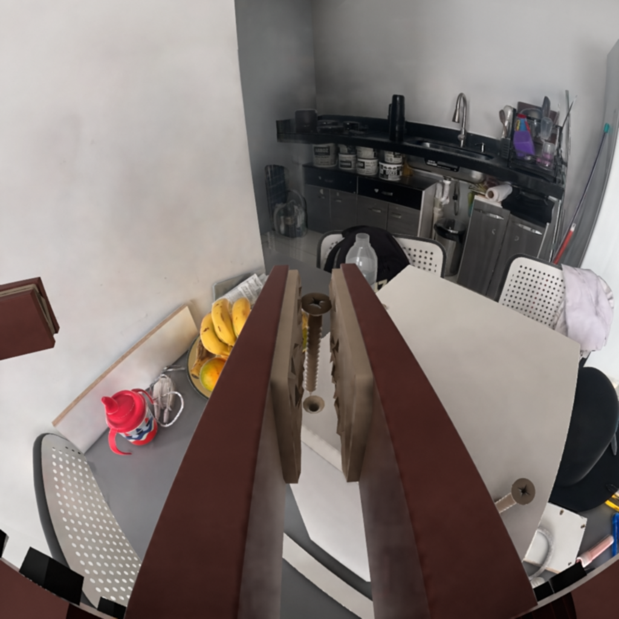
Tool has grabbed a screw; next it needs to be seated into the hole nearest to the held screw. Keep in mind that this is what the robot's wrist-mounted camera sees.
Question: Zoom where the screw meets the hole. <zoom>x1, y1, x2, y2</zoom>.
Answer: <zoom>240, 330, 380, 470</zoom>
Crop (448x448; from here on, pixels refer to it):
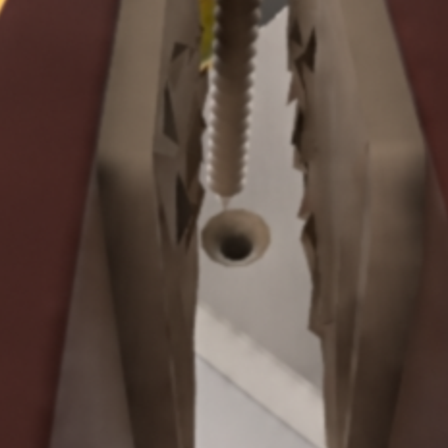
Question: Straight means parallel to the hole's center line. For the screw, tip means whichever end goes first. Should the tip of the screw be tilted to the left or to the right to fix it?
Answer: The tip should be tilted to the right.
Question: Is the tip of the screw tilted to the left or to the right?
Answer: The tip is tilted to the left.
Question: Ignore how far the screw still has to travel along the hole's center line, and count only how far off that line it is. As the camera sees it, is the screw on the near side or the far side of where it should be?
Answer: the near side
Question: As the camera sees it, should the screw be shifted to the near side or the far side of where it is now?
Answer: the far side
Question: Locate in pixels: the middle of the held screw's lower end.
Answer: [224, 210]
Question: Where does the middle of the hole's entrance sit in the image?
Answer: [235, 237]
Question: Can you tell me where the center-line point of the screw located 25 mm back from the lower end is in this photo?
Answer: [236, 28]
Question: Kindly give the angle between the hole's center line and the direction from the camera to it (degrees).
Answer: 33°
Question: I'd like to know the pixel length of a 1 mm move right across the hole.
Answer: 9.2
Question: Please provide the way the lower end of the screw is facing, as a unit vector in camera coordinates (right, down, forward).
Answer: [-0.04, 0.77, 0.64]
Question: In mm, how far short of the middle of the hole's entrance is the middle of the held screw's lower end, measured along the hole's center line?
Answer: 13.0 mm
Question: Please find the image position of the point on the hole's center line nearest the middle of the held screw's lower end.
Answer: [230, 167]
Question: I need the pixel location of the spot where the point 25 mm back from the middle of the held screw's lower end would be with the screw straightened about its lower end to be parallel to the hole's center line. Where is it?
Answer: [208, 26]
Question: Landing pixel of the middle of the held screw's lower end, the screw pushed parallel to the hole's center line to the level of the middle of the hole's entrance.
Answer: [230, 277]
